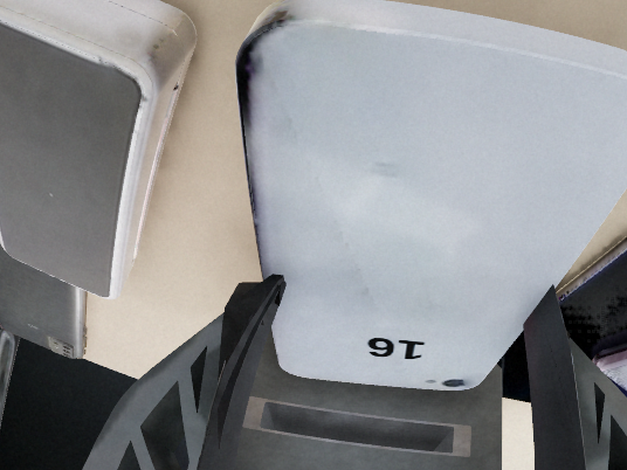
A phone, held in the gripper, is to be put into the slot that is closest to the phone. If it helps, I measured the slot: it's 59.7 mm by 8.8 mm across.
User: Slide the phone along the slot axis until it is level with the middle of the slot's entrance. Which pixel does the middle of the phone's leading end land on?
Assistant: [376, 383]

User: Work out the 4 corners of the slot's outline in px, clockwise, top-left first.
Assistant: [264, 401], [453, 426], [452, 453], [259, 427]

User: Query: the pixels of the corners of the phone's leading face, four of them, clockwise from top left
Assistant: [296, 352], [460, 368], [461, 391], [293, 376]

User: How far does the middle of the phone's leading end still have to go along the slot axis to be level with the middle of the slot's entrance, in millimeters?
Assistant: 9.2 mm

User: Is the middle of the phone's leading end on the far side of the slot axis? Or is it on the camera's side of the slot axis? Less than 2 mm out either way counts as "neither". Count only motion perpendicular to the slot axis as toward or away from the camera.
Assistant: Far side

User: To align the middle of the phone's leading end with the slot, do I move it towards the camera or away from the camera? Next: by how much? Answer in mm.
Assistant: Towards, 16.1 mm

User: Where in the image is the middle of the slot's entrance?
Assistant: [357, 429]

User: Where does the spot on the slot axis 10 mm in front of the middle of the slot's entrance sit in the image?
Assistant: [359, 420]

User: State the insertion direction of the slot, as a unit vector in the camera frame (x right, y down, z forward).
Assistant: [-0.13, 0.57, 0.81]

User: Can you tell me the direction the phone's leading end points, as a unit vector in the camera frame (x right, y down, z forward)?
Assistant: [-0.14, 0.56, 0.81]

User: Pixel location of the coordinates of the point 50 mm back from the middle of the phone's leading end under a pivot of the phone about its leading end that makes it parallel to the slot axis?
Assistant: [399, 287]

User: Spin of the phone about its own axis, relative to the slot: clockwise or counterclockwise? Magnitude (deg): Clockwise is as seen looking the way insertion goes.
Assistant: Counterclockwise, 3 degrees

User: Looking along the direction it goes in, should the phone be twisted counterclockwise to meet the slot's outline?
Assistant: No.

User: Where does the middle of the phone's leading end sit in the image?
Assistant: [378, 373]
